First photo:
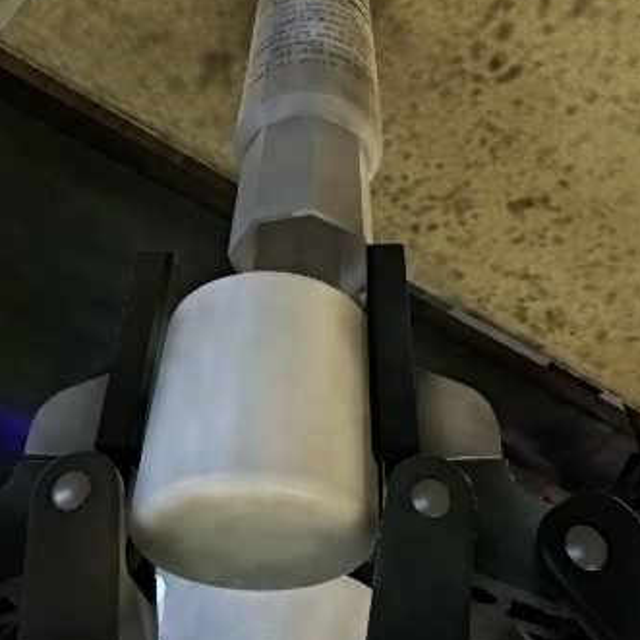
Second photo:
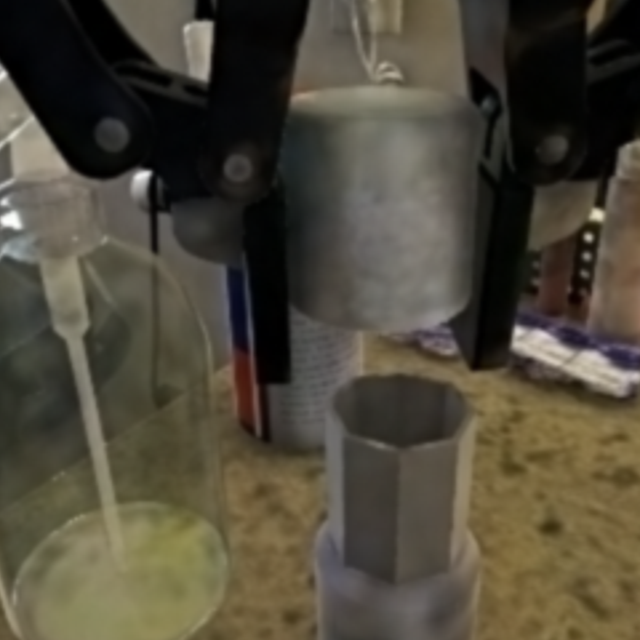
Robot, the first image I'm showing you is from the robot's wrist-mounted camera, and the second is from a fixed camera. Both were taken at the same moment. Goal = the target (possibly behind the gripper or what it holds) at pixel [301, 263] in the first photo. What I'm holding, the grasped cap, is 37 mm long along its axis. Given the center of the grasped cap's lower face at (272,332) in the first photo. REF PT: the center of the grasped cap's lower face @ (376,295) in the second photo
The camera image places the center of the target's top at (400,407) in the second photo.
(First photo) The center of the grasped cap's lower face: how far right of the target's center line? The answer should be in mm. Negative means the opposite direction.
-4.8
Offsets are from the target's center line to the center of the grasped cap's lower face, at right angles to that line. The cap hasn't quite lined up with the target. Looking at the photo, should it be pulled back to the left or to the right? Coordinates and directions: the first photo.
It should be pulled back to the right.
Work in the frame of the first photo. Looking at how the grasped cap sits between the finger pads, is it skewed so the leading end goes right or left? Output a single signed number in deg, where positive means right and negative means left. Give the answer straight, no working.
-1
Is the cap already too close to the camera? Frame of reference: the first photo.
Yes
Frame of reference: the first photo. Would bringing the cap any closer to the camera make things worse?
Yes
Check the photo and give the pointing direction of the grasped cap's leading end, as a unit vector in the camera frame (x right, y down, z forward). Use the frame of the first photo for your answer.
[0.01, -0.64, 0.77]
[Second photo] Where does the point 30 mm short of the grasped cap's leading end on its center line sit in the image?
(380,139)
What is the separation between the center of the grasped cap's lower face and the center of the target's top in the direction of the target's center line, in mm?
22.2 mm
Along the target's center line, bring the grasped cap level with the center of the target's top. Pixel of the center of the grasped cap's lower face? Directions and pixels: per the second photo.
(374,393)
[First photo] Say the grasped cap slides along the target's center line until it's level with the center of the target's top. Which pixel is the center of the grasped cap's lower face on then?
(279,243)
